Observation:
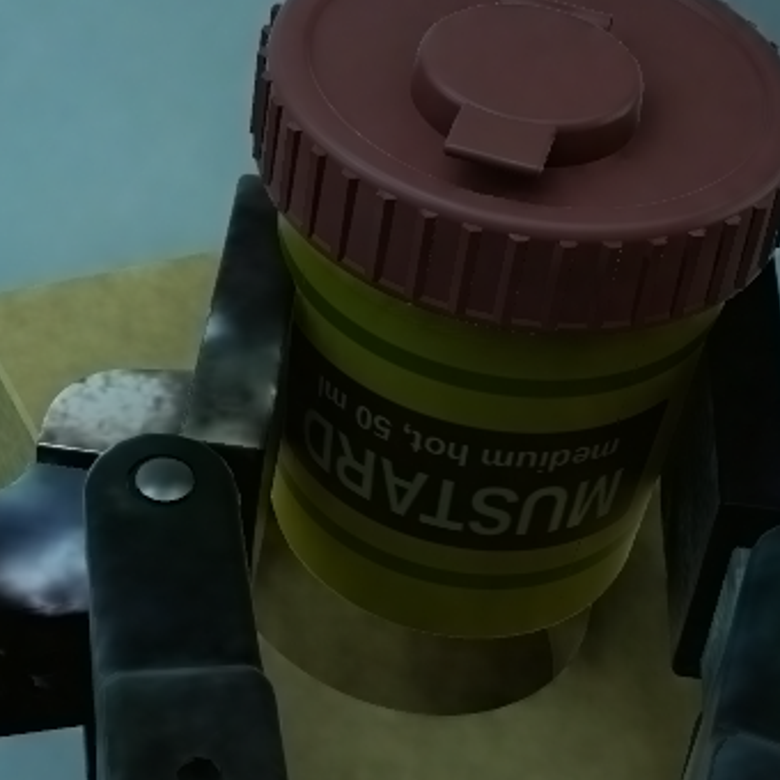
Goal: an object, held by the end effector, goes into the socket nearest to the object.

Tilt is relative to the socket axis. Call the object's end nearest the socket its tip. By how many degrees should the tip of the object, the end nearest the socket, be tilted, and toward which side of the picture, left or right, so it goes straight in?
8° to the left
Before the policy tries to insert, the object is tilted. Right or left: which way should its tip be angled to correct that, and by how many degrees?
Left, 8 degrees
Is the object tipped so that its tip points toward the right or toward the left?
Its tip points toward the right.
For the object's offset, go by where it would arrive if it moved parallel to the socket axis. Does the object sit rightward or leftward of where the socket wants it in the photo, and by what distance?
Rightward, 2.5 mm
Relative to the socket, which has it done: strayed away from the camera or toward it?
away
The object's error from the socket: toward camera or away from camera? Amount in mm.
Away from camera, 2.3 mm.
